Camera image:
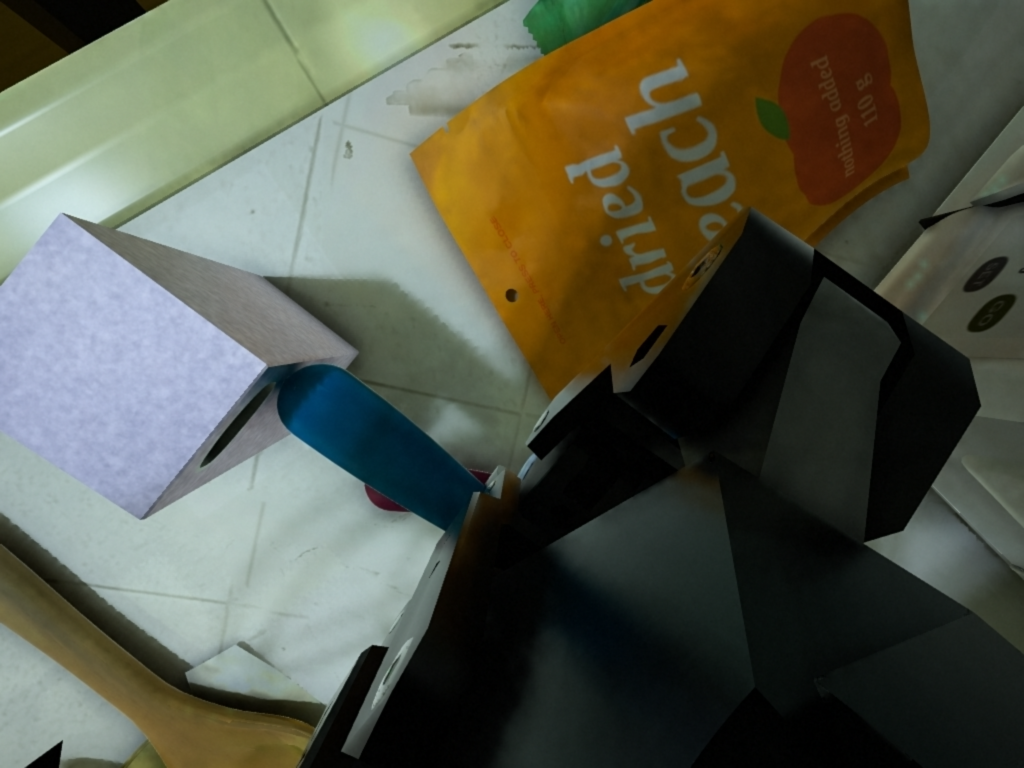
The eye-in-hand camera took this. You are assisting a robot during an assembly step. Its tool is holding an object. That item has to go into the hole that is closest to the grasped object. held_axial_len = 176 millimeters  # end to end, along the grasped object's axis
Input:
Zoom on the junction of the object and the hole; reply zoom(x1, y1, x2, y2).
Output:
zoom(170, 250, 560, 640)
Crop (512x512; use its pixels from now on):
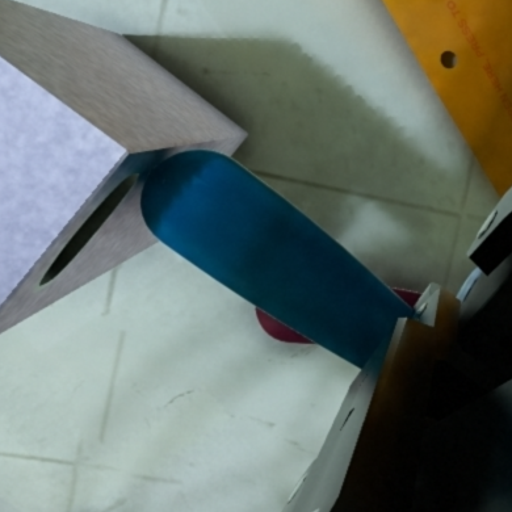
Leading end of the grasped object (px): (153, 169)
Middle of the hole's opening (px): (89, 228)
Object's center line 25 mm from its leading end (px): (252, 242)

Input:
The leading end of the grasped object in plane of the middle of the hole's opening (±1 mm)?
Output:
Yes
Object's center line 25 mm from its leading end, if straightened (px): (252, 242)
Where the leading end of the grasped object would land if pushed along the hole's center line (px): (153, 169)

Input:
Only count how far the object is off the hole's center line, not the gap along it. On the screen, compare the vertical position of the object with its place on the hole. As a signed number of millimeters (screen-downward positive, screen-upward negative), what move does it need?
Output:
+16.0 mm

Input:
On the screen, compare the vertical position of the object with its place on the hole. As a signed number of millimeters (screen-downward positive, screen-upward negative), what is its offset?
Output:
-16.0 mm

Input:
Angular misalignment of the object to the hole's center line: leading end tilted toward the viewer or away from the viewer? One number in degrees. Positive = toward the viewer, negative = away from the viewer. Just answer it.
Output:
1

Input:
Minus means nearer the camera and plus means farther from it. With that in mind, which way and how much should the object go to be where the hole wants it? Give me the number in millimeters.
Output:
-4.5 mm

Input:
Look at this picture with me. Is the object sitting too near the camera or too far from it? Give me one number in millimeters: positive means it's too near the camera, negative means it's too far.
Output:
-4.5 mm
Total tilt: 1°
